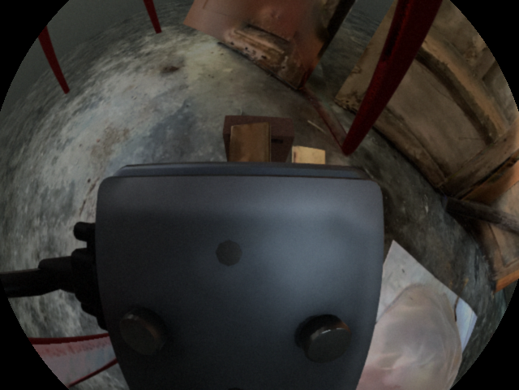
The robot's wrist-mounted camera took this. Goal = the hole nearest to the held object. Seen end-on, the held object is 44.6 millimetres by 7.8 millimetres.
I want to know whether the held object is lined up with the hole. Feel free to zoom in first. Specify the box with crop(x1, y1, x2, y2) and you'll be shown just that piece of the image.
crop(180, 70, 310, 200)
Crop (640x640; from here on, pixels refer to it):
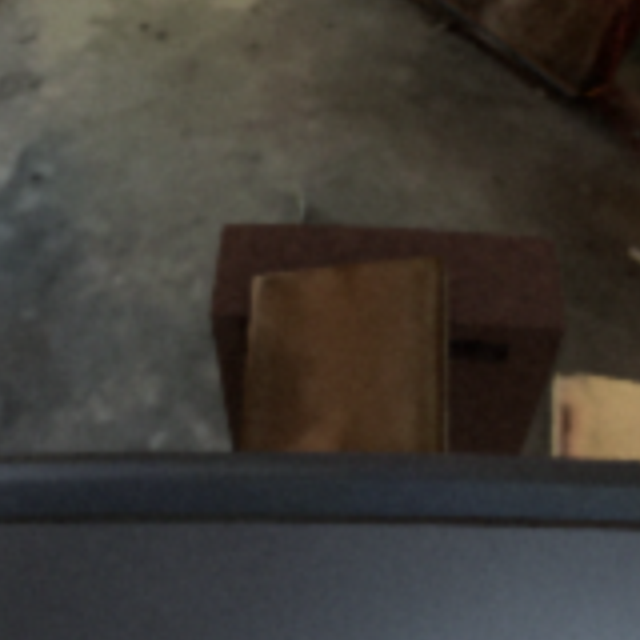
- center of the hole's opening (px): [422, 348]
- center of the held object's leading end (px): [349, 273]
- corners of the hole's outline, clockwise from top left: [335, 334], [511, 343], [505, 363], [335, 355]
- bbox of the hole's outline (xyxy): [335, 334, 511, 363]
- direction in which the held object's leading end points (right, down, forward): [0.01, -0.95, 0.31]
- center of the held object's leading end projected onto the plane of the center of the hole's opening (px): [349, 268]
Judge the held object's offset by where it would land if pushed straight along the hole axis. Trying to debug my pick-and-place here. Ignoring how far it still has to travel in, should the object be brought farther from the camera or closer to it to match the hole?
Farther
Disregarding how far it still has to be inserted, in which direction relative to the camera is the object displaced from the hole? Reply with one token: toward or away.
toward
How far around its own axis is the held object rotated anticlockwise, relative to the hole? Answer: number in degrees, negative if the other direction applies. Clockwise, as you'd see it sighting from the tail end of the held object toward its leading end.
14
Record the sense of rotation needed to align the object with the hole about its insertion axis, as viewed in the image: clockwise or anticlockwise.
clockwise
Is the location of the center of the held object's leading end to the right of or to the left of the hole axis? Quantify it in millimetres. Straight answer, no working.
18.3 mm left
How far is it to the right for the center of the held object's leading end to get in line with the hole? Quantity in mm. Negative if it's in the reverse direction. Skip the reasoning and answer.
18.3
